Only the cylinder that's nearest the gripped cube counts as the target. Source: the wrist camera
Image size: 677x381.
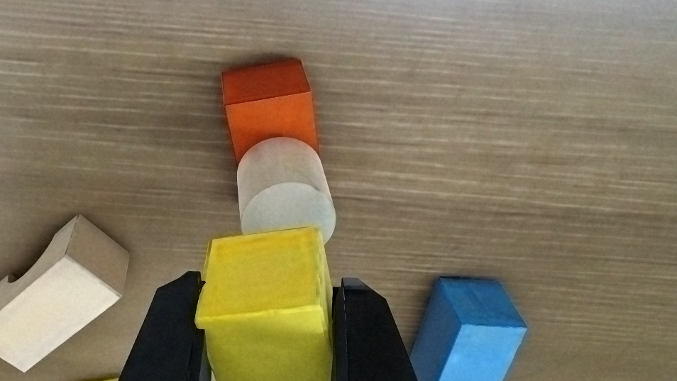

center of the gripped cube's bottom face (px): (273, 273)
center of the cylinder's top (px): (288, 223)
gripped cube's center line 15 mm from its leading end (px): (271, 313)
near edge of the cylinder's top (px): (282, 183)
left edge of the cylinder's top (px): (241, 231)
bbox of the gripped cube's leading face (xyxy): [207, 223, 335, 317]
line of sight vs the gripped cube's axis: 42 degrees
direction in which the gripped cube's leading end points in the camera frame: [0.08, -0.54, 0.84]
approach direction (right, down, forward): [-0.04, -0.52, 0.86]
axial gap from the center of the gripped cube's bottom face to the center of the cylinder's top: 27 mm
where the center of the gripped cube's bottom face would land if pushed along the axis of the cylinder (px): (265, 216)
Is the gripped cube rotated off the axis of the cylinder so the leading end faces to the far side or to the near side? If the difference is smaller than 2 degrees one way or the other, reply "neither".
neither
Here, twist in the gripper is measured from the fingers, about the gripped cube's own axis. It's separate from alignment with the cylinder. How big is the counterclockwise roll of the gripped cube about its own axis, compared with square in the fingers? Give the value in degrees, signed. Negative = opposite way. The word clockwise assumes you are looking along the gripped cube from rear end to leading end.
11
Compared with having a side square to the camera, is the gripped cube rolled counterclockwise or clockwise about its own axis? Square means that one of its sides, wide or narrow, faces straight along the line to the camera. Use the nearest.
counterclockwise
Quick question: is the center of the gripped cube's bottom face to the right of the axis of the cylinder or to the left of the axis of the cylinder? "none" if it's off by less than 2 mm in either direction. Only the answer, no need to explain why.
left
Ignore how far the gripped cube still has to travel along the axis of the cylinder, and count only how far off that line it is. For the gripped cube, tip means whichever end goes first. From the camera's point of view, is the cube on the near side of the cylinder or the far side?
The near side.
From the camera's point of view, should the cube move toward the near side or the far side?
Toward the far side.
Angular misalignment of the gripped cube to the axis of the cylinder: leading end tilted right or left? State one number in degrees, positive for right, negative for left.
7
